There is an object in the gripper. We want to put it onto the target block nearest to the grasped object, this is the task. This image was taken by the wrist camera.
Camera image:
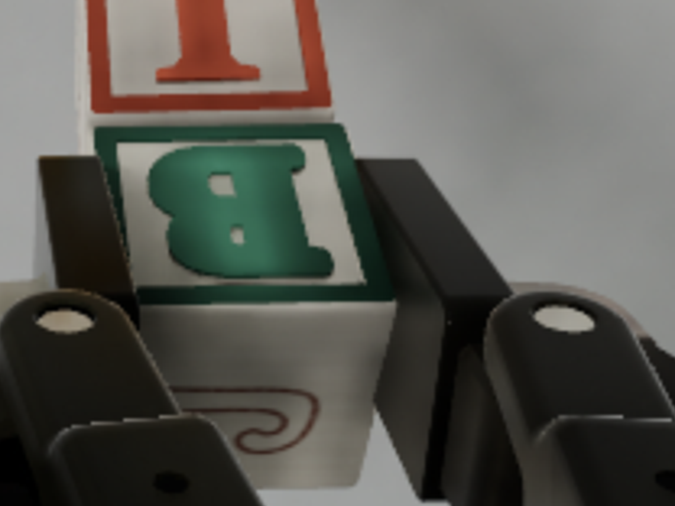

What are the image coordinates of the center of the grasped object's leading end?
x=206, y=217
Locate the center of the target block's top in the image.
x=202, y=185
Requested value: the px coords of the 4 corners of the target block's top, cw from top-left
x=85, y=116, x=339, y=110, x=304, y=245, x=81, y=250
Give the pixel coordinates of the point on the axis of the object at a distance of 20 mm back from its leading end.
x=227, y=336
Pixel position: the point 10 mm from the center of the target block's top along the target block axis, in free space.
x=208, y=251
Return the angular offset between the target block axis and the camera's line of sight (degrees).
56
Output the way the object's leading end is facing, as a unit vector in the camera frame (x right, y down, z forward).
[-0.01, -0.65, 0.76]
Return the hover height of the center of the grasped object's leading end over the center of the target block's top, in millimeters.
8.2
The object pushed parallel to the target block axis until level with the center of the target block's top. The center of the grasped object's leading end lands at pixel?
x=200, y=162
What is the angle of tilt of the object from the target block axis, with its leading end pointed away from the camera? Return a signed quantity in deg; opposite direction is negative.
15
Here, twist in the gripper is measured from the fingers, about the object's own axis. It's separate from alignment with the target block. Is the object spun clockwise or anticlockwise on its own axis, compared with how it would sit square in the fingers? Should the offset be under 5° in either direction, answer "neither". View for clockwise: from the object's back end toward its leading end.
neither
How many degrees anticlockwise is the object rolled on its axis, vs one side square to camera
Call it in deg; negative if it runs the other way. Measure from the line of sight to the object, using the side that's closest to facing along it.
-12
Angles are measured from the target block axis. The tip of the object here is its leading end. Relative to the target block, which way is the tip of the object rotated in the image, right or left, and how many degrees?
Left, 3 degrees
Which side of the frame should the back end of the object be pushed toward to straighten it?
Left
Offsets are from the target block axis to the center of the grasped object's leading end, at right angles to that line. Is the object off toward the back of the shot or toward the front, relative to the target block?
Toward the front
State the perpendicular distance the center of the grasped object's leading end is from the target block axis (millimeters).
5.1
